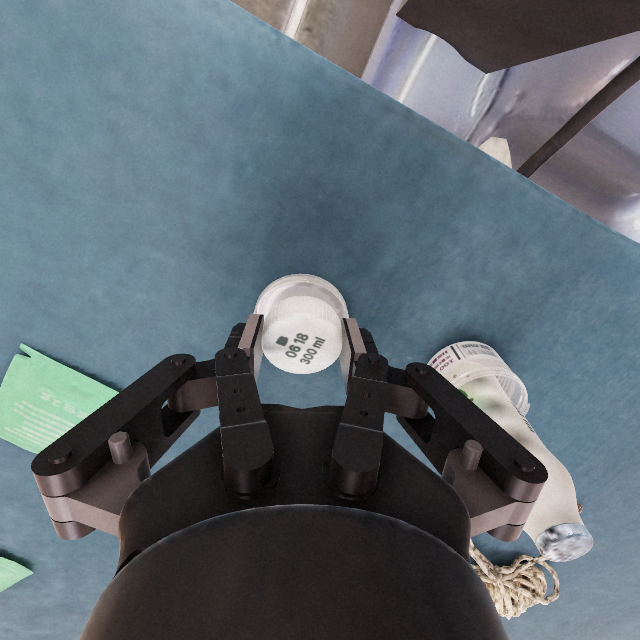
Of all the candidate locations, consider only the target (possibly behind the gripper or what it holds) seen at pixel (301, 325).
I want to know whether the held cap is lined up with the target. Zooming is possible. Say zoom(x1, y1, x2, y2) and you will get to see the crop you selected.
zoom(180, 180, 400, 400)
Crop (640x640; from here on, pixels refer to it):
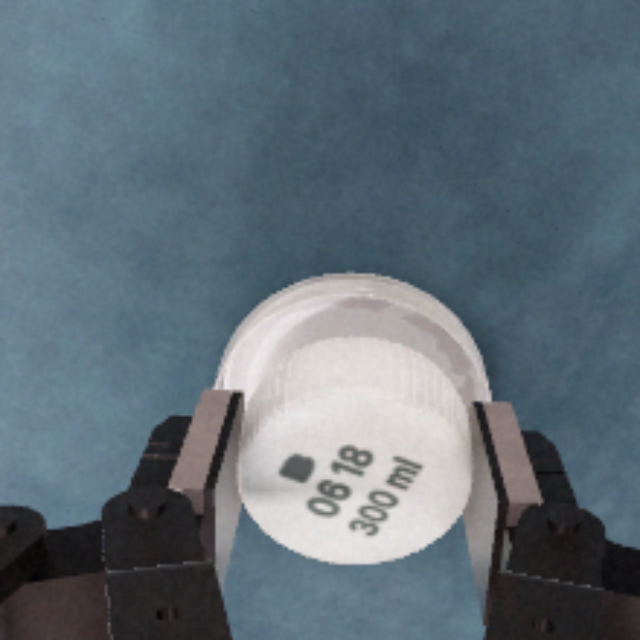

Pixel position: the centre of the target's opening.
(352, 423)

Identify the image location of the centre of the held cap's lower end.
(356, 422)

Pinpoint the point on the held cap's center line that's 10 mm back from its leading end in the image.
(355, 458)

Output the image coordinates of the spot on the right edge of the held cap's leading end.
(462, 425)

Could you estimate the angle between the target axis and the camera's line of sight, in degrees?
29.9

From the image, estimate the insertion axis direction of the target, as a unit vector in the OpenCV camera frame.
[-0.04, -0.48, 0.87]

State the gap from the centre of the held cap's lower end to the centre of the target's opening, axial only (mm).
26.7

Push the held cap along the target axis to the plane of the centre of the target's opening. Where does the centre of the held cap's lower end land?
(357, 358)

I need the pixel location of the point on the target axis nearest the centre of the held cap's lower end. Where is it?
(350, 493)

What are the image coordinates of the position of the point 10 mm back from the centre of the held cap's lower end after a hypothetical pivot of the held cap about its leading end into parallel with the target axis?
(356, 451)

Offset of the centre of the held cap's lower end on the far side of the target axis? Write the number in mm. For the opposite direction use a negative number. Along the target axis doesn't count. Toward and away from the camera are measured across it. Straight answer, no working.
-15.4

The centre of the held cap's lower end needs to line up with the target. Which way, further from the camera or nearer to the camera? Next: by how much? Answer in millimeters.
15.4 mm further

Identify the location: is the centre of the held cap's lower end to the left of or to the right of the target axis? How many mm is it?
0.9 mm right

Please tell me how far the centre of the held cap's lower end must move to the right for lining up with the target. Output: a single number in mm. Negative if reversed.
-0.9

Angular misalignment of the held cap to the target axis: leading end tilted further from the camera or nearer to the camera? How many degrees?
9.2° nearer

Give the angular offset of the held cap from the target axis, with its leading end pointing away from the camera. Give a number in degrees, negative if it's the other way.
-9.2
